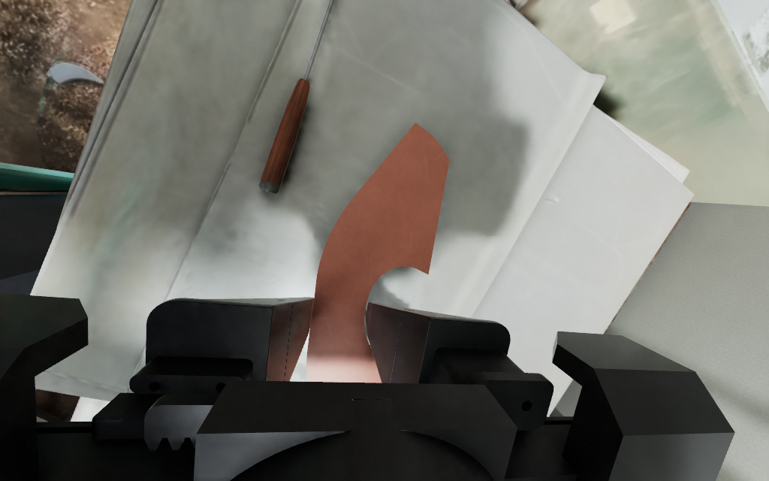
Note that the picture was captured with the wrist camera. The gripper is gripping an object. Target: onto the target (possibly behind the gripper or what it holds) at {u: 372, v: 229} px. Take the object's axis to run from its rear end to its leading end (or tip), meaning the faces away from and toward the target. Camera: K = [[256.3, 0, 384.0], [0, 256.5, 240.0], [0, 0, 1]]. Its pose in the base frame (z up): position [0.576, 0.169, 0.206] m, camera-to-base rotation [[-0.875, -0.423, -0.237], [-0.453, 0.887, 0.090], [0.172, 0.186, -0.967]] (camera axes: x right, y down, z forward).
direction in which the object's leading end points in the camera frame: [-0.19, -0.05, 0.98]
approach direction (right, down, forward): [-0.17, -0.19, 0.97]
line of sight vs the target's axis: 11.2 deg
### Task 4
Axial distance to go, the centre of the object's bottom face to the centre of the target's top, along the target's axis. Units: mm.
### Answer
Hard to tell when looking along the axis: about 29 to 48 mm. A side view would settle it.
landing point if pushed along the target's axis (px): [367, 263]
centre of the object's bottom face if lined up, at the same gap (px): [382, 240]
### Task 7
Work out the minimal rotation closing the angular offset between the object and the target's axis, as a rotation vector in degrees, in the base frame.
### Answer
[-7, -2, 0]
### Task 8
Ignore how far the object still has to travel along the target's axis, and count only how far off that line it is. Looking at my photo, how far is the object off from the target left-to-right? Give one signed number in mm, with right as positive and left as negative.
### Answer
-4.2 mm
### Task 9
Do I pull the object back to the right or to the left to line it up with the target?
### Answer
right
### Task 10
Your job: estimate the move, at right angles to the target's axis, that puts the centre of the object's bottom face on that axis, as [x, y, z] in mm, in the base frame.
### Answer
[7.5, -23.8, 0.0]
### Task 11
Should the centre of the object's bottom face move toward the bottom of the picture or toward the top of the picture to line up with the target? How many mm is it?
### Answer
24.6 mm up
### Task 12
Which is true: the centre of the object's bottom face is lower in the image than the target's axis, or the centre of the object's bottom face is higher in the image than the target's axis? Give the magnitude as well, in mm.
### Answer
24.6 mm lower
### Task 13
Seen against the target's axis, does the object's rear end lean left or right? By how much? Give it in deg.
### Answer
1.3 deg right
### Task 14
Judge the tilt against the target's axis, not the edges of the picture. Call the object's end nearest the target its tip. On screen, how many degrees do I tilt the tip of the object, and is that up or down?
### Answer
7.7°, up
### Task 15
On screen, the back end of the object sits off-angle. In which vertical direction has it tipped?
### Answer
Up
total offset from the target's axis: 25.0 mm
